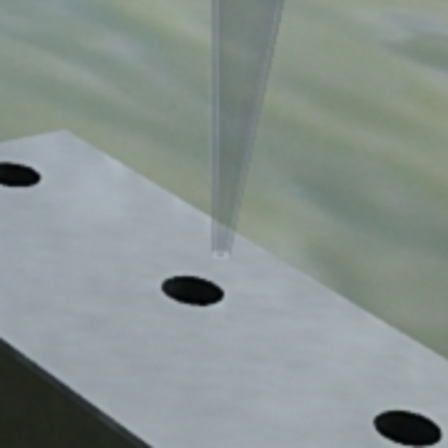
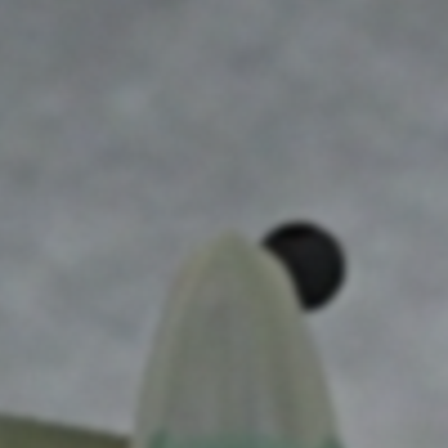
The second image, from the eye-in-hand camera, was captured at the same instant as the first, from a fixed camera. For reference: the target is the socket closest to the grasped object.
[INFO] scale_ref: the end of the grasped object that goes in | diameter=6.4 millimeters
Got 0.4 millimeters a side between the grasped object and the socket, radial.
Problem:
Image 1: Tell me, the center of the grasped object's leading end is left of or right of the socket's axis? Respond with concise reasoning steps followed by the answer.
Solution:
Leading end at (220, 255), socket at (192, 290)
Gap along the axis ≈ 7.9 mm
Pushed straight in, it lands at (209, 319)
Its miss has a component of 21.2 px right
Scale that way ≈ 9.02 px/mm
Offset = 21.2 / 9.02 = 2.4 mm
Final answer: Right
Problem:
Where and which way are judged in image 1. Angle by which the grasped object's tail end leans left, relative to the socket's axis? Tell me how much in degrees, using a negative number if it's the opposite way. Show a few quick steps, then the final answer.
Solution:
Leading end at (220, 255)
20 mm back along its center line: (238, 87)
If it were straight, that would be at (251, 81)
The difference has a component of 11.7 px left
At about 9.8 px/mm, that's 11.7 / 9.8 = 1.2 mm
Its tail end leans asin(1.2 / 20) = 3° that way, so its leading end points right
Final answer: 3
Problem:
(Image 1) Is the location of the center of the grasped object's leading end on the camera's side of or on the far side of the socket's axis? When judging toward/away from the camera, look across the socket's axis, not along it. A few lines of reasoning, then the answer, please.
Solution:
Image 1: leading end at (220, 255), socket at (192, 290)
Image 2: leading end at (230, 241), socket at (299, 267)
Let g be the gap along the axis, d the offset away from image 1's camera, and s the offset to the right in image 1
s ≈ 2.4 mm
In image 1 it looks 4.3 mm out along the axis: 0.89 g + 0.45 d = 4.3
In image 2 it looks -2.4 mm out along the axis: 0.24 g + 0.87 d + 0.43 s = -2.4
Solving: g = 7.9 mm, d = -6.1 mm
Final answer: Camera's side
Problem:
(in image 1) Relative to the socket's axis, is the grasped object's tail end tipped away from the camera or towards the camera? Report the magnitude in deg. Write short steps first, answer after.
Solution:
If it were straight, the grasped object would be seen about 64° from end-on
It's seen about 58° from end-on
Its tail end leans 64 - 58 = 6° towards the camera, so its leading end points away from the camera
Final answer: Towards, 6 degrees
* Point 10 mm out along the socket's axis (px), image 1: (206, 210)
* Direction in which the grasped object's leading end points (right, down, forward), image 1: [-0.09, 0.81, 0.58]
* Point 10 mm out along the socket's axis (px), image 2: (303, 300)
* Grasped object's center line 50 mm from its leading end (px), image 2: (232, 335)
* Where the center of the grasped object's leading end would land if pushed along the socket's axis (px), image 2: (229, 217)
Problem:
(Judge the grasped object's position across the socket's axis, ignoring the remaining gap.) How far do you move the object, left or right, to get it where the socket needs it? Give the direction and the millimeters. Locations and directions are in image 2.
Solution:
5.3 mm right
